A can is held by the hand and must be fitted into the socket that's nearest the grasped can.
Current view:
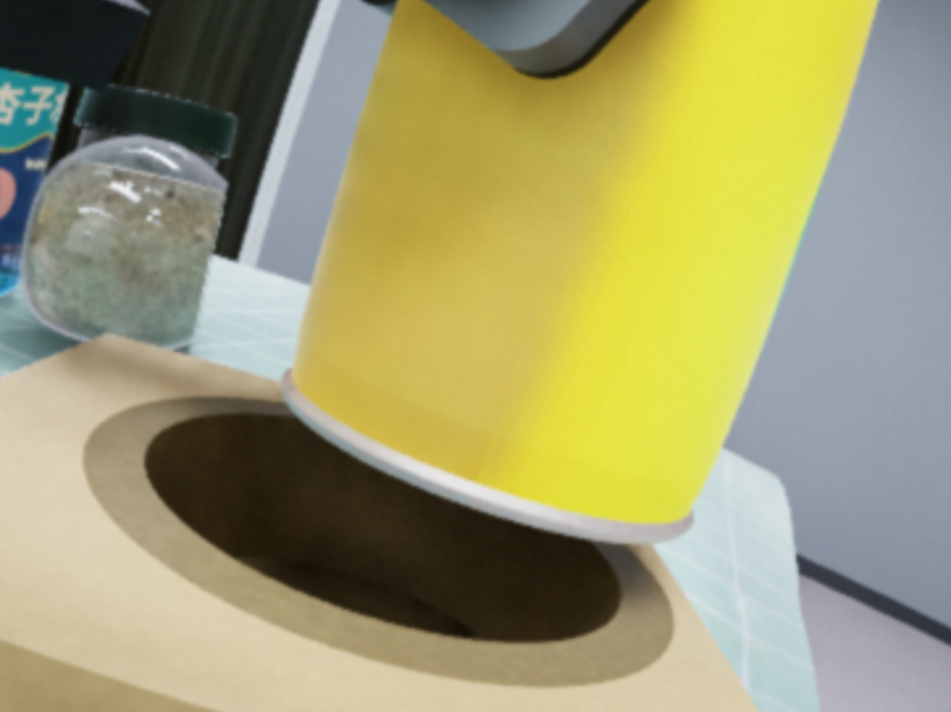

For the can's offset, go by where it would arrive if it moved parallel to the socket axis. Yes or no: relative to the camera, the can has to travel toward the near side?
Yes

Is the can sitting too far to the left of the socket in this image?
No
